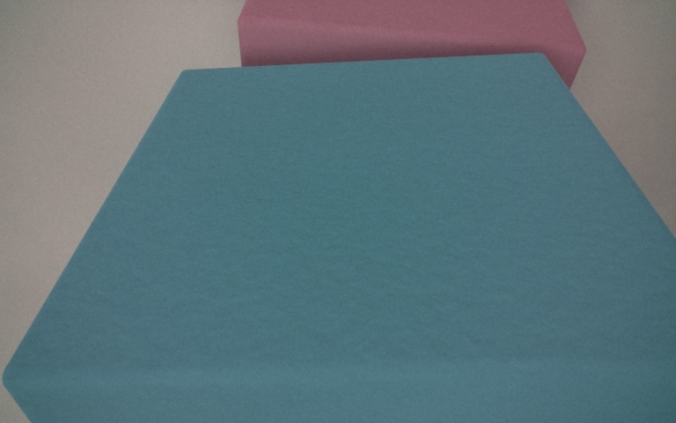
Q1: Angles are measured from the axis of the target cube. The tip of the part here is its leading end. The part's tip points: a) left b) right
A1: a
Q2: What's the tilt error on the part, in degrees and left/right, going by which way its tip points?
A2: 4° left
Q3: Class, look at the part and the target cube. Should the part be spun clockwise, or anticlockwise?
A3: clockwise
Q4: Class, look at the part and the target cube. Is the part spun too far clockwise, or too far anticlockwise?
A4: anticlockwise
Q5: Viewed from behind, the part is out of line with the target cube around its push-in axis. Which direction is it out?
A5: Counterclockwise
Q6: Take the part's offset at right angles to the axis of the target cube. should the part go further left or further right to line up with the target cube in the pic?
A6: further right
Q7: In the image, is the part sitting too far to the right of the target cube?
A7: No
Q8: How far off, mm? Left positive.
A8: 5.0 mm
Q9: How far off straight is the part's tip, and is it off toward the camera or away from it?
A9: 9°, away from the camera
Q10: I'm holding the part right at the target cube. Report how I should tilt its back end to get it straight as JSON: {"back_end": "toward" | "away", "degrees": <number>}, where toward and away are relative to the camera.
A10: {"back_end": "away", "degrees": 9}
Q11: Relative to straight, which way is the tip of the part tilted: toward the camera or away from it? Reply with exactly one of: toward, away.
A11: away
